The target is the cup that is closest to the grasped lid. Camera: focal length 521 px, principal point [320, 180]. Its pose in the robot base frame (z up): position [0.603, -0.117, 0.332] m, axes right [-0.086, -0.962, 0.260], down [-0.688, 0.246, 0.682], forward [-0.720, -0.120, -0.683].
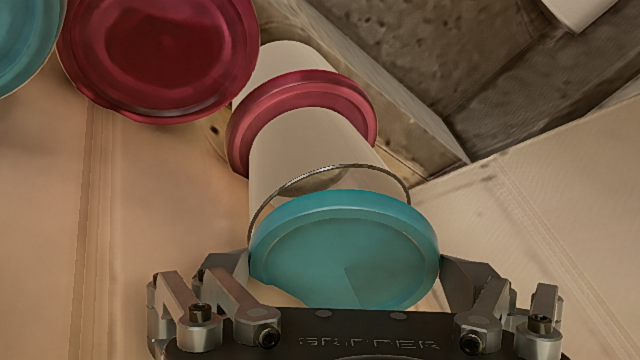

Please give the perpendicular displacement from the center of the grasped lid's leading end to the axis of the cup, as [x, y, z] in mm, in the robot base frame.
[0.4, 0.5, 0.0]

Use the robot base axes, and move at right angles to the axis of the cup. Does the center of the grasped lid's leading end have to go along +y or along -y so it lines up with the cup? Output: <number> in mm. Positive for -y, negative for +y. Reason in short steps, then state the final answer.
Move right ≈ -0.4 mm, along [0.15, -0.99, 0.00]
Move farther from the camera ≈ -0.4 mm, along [-0.99, -0.15, 0.00]
y: -0.4 × -0.99 + -0.4 × -0.15 = 0.5 mm
So: -0.5

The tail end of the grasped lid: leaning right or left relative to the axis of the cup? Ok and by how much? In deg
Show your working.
Leading end at [343, 256]
10 mm back along its center line: [343, 275]
If it were straight, that would be at [350, 275]
The difference has a component of 6.1 px left
At about 2.4 px/mm, that's 6.1 / 2.4 = 2.5 mm
Its tail end leans asin(2.5 / 10) = 14° that way, so its leading end points right
So: 14 degrees left

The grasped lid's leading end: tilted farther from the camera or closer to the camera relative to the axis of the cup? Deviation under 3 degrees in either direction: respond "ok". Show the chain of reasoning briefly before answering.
Leading end at [343, 256]
10 mm back along its center line: [343, 275]
If it were straight, that would be at [350, 275]
The difference has a component of 1.3 px closer to the camera
At about 1.31 px/mm, that's 1.3 / 1.31 = 1.0 mm
Its tail end leans asin(1.0 / 10) = 6° that way, so its leading end points farther from the camera
So: farther

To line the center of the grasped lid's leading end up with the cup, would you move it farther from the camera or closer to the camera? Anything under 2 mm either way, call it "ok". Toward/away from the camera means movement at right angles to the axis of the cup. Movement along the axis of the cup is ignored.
ok

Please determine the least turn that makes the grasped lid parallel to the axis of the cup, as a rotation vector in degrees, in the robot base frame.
[16, -3, 0]

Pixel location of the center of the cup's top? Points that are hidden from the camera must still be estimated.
[331, 228]

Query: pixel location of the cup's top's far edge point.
[348, 272]

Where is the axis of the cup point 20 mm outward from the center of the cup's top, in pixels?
[344, 263]

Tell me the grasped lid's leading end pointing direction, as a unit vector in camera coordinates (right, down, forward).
[0.01, -0.68, 0.73]

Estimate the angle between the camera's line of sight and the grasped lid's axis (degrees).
51

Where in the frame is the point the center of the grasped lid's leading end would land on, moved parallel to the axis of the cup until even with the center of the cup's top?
[333, 228]

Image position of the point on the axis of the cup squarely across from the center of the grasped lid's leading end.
[342, 256]
